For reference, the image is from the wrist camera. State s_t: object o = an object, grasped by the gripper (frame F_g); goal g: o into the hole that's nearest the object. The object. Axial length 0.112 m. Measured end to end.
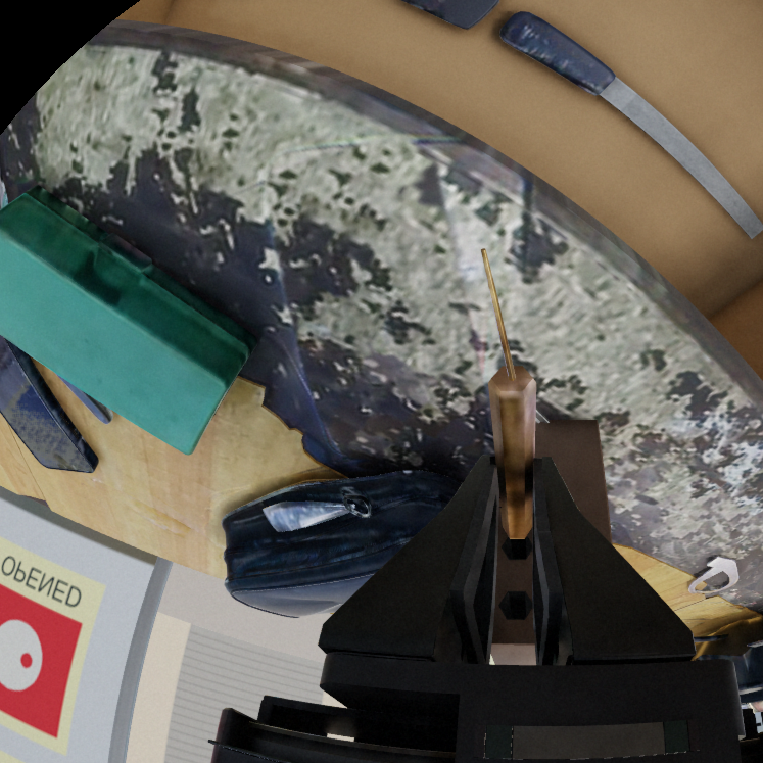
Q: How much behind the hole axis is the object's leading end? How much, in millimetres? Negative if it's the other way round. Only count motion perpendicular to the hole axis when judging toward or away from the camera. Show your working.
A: Leading end at x=517, y=528, hole at x=517, y=547
Gap along the axis ≈ 9.9 mm
Pushed straight in, it lands at x=518, y=541
Its miss has a component of 5.4 px away from the viewer
Scale that way ≈ 2.21 px/mm
Offset = 5.4 / 2.21 = 2.4 mm
Final answer: 2.4
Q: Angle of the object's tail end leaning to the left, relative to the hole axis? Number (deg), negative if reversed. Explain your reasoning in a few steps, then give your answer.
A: Leading end at x=517, y=528
50 mm back along its center line: x=513, y=450
If it were straight, that would be at x=510, y=439
The difference has a component of 2.4 px to the right
At about 3.55 px/mm, that's 2.4 / 3.55 = 0.7 mm
Its tail end leans asin(0.7 / 50) = 1° that way, so its leading end points to the left
Final answer: -1
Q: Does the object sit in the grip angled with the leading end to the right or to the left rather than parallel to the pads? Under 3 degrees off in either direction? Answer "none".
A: none
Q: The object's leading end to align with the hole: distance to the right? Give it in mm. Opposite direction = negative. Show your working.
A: Leading end at x=517, y=528, hole at x=517, y=547
Gap along the axis ≈ 9.9 mm
Pushed straight in, it lands at x=518, y=541
Its miss has a component of 1.2 px to the right
Scale that way ≈ 2.53 px/mm
Offset = 1.2 / 2.53 = 0.5 mm
Final answer: -0.5
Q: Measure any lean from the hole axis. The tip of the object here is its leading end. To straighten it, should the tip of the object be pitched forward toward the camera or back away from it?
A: The tip should be pitched forward toward the camera.
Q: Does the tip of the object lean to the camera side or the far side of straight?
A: It leans to the far side, by 5°.
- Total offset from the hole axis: 2.5 mm
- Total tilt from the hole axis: 5 degrees
